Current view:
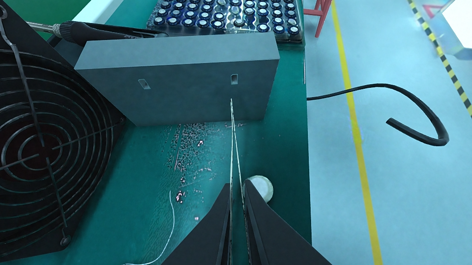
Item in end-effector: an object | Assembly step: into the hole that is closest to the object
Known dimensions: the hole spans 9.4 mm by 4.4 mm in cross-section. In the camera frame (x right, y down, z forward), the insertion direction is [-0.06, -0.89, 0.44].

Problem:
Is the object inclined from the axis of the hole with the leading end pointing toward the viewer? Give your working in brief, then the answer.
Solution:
If it were straight, the object would be seen about 53° from end-on
It's seen about 69° from end-on
Its tail end leans 69 - 53 = 16° away from the viewer, so its leading end points toward the viewer
So: Yes
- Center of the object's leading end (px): (231, 99)
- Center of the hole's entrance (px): (234, 79)
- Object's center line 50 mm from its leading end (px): (235, 172)
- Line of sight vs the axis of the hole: 47°
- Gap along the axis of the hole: 19.1 mm
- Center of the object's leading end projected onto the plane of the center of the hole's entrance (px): (229, 79)
